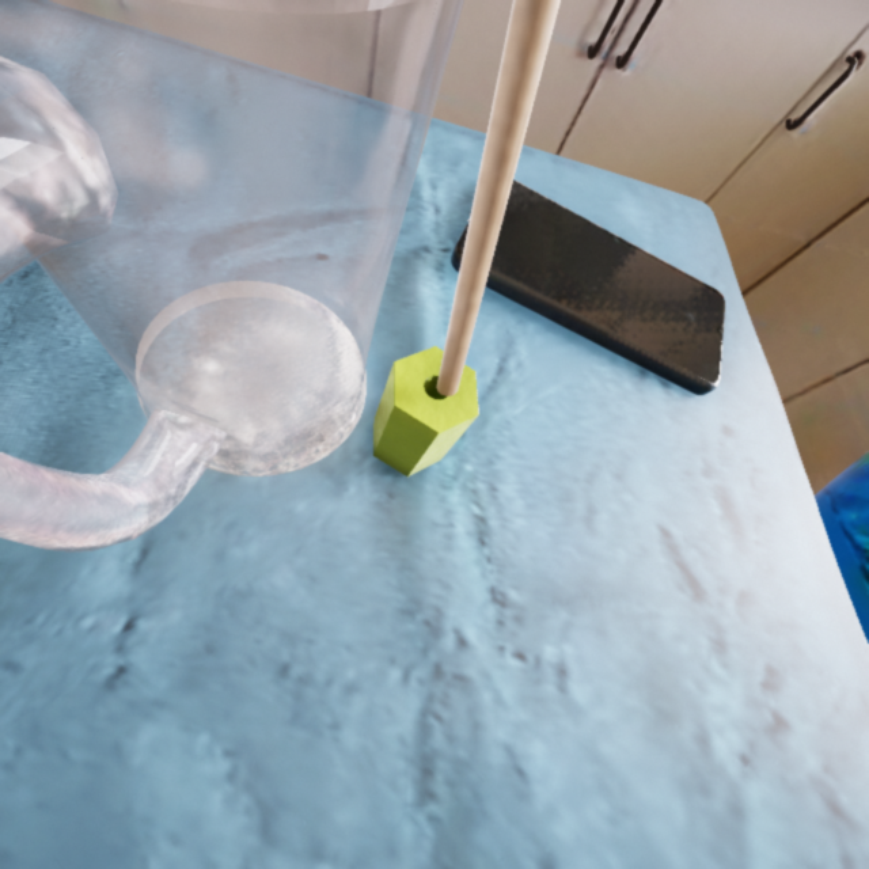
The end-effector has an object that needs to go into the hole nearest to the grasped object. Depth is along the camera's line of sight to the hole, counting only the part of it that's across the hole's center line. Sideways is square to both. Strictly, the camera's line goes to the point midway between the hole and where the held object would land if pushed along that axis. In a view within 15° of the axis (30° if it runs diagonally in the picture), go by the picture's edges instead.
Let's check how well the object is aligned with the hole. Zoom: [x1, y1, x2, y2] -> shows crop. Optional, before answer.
[380, 300, 520, 440]
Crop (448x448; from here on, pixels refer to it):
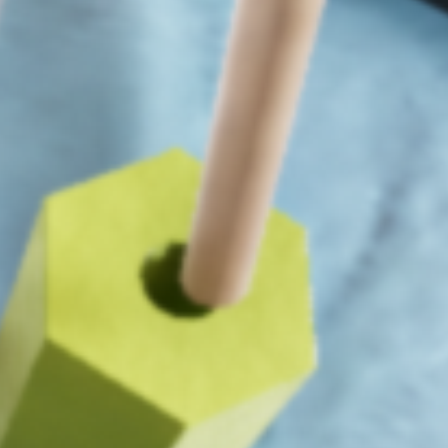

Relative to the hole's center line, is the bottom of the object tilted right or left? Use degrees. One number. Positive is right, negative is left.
12

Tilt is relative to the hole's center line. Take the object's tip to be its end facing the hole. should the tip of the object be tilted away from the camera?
yes

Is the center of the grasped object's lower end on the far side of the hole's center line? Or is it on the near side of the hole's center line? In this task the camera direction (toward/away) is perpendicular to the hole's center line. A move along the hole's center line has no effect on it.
Near side

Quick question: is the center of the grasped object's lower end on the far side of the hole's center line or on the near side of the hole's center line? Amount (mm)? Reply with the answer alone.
Near side, 3.0 mm
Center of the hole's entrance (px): (182,280)
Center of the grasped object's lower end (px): (214,284)
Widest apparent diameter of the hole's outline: 88 px
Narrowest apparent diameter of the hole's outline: 73 px
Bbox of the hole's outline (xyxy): [139, 241, 225, 319]
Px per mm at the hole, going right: 9.5
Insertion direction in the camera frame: [-0.27, 0.38, 0.88]
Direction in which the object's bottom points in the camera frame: [-0.12, 0.53, 0.84]

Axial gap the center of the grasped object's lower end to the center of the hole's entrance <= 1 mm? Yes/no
No
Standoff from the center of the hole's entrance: 6.9 mm
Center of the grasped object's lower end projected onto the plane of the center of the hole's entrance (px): (194,315)
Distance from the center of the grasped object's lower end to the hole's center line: 4.2 mm
